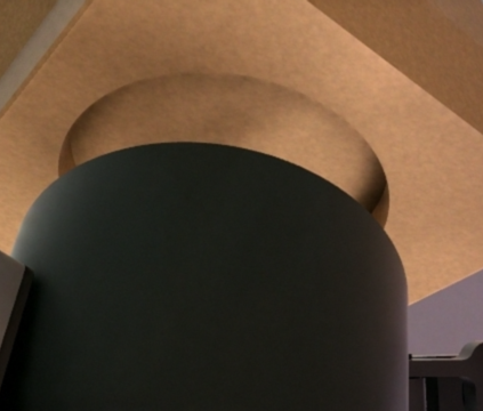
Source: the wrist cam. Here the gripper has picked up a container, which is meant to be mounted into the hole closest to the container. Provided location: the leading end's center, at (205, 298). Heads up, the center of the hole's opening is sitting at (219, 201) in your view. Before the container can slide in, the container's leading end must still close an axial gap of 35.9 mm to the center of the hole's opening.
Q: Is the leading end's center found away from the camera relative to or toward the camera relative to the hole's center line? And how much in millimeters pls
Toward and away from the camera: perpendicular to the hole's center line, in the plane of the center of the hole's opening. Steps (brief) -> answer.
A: Leading end at (205, 298), hole at (219, 201)
Gap along the axis ≈ 35.9 mm
Pushed straight in, it lands at (227, 167)
Its miss has a component of 34.8 px toward the camera
Scale that way ≈ 2.91 px/mm
Offset = 34.8 / 2.91 = 12.0 mm
Final answer: 12.0 mm toward
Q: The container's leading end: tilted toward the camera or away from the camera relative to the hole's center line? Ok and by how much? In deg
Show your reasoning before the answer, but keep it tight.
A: If it were straight, the container would be seen about 56° from end-on
It's seen about 49° from end-on
Its back end leans 56 - 49 = 7° toward the camera, so its leading end points away from the camera
Final answer: 7° away
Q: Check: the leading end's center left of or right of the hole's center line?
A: right
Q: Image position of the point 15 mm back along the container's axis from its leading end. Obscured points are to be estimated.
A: (194, 359)
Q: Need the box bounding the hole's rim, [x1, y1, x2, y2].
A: [58, 71, 389, 297]
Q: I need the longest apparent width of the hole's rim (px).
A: 333
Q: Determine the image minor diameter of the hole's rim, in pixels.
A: 221
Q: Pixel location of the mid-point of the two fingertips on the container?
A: (182, 399)
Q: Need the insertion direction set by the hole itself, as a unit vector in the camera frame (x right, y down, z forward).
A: [0.16, -0.75, 0.65]
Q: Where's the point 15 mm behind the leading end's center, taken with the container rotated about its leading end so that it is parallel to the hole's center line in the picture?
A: (193, 365)
